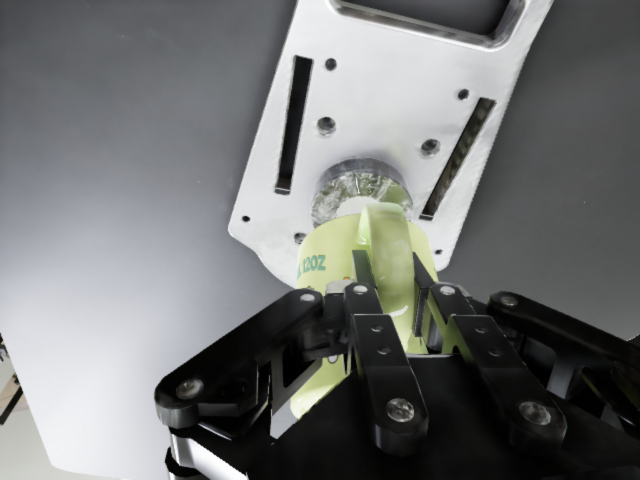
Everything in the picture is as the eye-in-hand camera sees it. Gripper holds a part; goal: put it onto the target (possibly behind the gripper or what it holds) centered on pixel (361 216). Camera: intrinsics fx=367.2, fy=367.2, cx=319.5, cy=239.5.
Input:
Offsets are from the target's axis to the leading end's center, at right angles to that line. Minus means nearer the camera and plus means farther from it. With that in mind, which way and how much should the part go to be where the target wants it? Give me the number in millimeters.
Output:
-8.4 mm

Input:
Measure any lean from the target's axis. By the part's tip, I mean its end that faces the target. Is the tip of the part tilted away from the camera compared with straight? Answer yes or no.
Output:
no

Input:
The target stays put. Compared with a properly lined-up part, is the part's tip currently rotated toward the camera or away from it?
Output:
The tip is rotated 8° toward the camera.
